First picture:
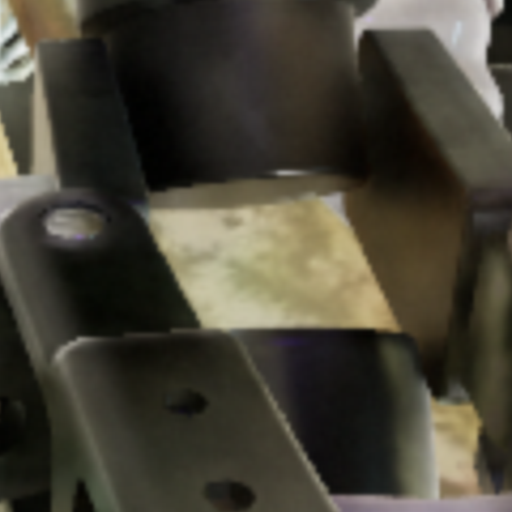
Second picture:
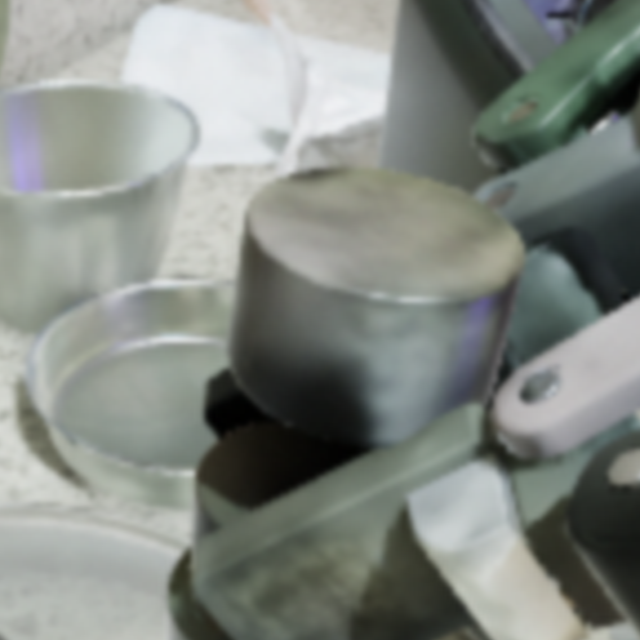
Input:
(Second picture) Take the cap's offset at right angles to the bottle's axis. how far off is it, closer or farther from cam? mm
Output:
farther, 2 mm
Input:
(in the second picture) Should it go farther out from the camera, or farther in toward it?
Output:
Farther in toward the camera, 2 mm.
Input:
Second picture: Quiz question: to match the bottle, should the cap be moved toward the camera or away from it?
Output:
Toward it
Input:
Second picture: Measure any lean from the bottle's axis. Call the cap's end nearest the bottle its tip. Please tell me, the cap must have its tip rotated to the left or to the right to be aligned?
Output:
To the right.
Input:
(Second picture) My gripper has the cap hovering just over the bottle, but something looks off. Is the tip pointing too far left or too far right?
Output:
Too far left.
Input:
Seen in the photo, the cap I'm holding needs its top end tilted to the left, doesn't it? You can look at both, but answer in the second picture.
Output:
Yes
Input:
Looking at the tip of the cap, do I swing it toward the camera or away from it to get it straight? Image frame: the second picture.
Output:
Away
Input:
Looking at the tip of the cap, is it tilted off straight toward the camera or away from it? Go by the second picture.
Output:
Toward
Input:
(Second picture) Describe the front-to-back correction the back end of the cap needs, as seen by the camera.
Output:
Leaning toward the camera
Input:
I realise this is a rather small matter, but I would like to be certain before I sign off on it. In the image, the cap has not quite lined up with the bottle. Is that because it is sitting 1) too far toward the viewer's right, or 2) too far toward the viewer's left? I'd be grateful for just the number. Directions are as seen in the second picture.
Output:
1
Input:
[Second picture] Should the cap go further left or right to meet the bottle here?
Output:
left
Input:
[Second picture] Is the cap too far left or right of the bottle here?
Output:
right
